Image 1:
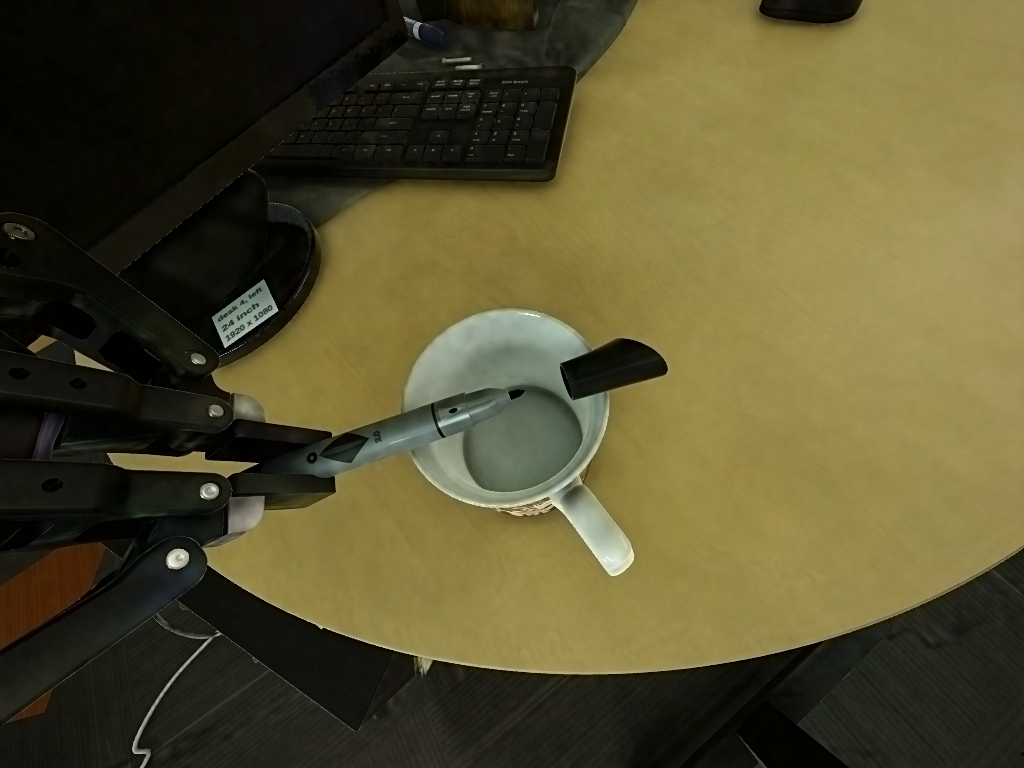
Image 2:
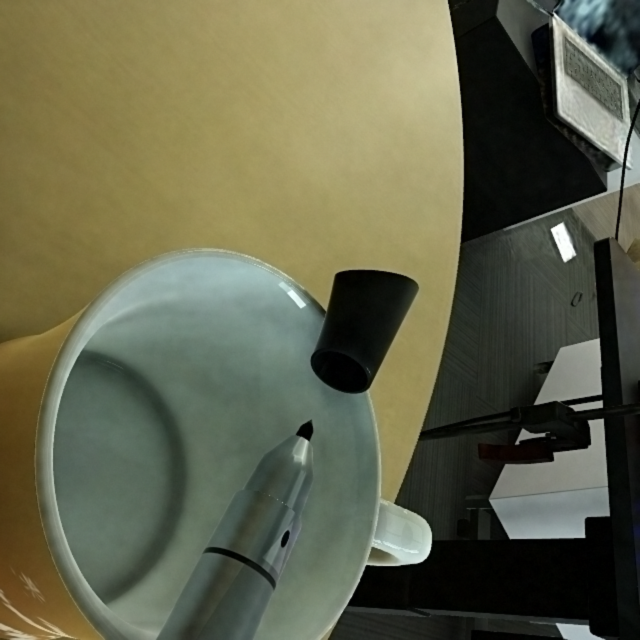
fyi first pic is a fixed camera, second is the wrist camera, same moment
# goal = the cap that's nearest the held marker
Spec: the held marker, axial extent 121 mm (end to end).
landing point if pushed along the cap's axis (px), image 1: (564, 377)
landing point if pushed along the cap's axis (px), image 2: (339, 366)
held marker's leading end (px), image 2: (312, 418)
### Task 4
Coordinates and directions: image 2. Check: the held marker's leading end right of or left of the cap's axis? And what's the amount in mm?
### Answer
0.8 mm left
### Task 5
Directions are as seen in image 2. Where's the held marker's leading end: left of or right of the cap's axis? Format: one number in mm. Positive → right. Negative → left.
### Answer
-0.8
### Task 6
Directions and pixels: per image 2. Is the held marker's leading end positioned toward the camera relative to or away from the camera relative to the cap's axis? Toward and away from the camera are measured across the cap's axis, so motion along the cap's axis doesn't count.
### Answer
toward
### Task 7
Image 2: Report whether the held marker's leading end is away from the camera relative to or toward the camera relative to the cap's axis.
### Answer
toward
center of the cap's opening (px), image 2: (340, 371)
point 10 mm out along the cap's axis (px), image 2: (324, 402)
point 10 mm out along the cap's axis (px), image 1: (542, 389)
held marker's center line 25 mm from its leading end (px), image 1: (467, 410)
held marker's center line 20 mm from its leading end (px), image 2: (275, 494)
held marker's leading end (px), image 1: (525, 390)
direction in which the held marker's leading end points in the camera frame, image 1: [0.95, -0.32, 0.00]
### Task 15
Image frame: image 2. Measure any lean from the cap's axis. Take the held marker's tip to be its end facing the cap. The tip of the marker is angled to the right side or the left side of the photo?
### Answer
It is angled to the left side.
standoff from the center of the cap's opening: 16.6 mm
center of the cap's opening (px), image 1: (566, 382)
